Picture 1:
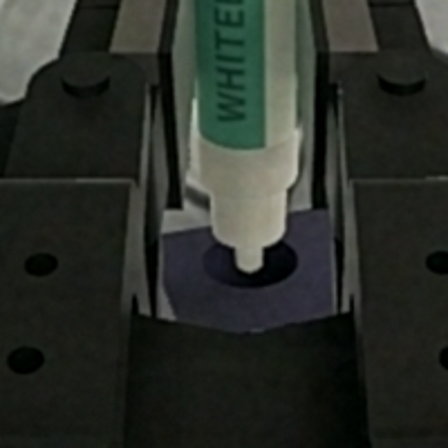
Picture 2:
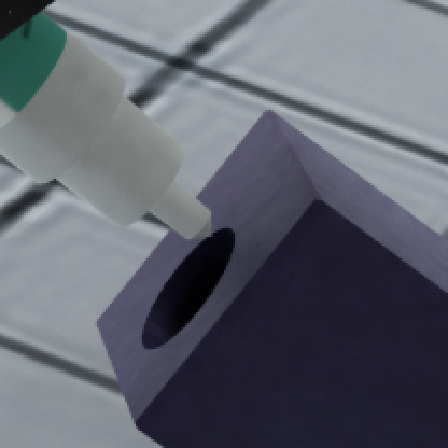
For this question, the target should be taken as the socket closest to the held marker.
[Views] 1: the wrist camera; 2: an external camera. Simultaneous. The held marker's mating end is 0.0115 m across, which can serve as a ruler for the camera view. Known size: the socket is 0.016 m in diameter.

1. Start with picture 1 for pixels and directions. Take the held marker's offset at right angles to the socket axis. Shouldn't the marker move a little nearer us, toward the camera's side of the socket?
No

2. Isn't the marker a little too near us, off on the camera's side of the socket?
Yes

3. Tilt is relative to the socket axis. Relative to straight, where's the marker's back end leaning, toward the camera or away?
It's leaning toward the camera.

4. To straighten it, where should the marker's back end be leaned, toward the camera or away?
It should be leaned away from the camera.

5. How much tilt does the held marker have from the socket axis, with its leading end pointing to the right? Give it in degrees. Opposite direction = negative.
0
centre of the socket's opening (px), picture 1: [250, 260]
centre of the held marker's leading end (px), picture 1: [249, 272]
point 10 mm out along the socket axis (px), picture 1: [249, 209]
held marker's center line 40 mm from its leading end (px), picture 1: [245, 47]
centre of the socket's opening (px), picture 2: [188, 288]
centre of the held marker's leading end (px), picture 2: [211, 235]
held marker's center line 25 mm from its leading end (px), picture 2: [39, 96]
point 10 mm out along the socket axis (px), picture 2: [116, 236]
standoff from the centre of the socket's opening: 2 mm
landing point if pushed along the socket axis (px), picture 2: [228, 247]
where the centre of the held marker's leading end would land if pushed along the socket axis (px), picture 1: [249, 284]
